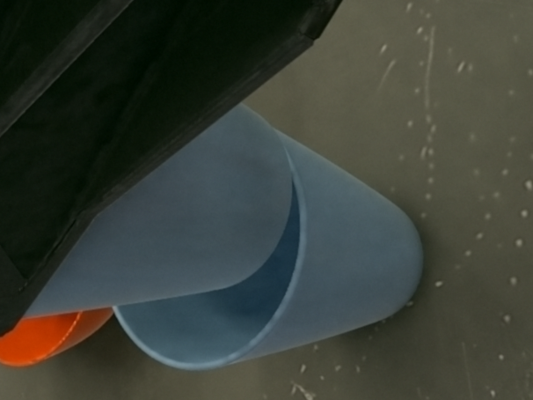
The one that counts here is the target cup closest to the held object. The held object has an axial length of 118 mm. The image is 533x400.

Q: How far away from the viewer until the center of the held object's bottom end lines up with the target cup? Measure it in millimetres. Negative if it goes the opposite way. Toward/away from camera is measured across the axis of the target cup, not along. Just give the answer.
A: 18

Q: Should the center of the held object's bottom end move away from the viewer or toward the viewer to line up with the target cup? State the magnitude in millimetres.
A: 18 mm away

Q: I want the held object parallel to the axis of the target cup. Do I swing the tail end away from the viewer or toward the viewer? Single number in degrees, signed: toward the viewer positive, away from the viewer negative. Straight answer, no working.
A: -1

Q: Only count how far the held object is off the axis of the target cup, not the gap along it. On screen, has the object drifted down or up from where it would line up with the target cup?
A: Up

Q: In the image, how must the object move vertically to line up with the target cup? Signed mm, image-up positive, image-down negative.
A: -13 mm
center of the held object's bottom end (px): (212, 194)
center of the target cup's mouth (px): (192, 232)
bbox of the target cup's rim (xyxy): [104, 112, 297, 361]
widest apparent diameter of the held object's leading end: 187 px
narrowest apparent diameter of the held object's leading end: 148 px
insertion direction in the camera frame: [0.59, 0.19, 0.79]
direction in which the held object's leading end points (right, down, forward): [0.57, 0.19, 0.80]
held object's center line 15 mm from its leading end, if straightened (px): (180, 187)
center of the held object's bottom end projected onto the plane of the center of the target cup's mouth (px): (243, 201)
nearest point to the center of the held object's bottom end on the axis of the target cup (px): (160, 228)
